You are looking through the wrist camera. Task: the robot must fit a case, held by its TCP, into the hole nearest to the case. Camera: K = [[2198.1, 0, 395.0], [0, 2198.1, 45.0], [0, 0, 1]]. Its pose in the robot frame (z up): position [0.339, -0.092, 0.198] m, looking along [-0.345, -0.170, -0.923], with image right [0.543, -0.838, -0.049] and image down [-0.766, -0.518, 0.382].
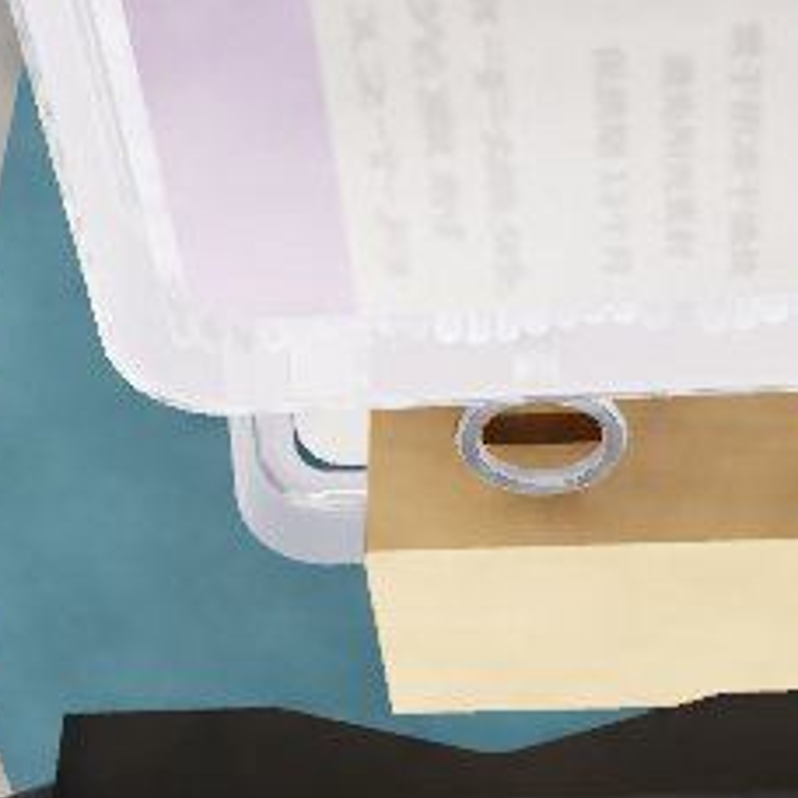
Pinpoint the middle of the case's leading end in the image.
[546, 489]

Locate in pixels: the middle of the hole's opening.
[539, 428]

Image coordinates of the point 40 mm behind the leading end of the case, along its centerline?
[514, 101]

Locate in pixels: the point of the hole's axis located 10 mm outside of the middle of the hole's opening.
[534, 356]

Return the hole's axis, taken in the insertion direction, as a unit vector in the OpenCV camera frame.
[0.08, 0.67, 0.74]

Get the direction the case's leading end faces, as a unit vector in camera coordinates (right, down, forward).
[0.10, 0.75, 0.65]

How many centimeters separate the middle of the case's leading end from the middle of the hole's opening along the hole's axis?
0.12 cm

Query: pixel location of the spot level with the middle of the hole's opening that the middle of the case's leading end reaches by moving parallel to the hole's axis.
[546, 498]

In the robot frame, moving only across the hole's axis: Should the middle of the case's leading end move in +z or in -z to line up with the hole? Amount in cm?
-z, 0.56 cm

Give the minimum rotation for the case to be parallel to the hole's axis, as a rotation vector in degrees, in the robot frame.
[4, -5, -1]

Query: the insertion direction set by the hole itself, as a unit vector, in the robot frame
[-0.72, -0.54, -0.43]

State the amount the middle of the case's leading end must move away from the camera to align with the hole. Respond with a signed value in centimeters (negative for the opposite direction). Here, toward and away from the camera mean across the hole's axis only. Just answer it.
0.62

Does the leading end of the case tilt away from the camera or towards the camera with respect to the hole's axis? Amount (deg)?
towards, 6.8°

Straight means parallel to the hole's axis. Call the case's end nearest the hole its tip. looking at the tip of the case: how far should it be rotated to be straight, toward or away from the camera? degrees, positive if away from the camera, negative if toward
+6.8°
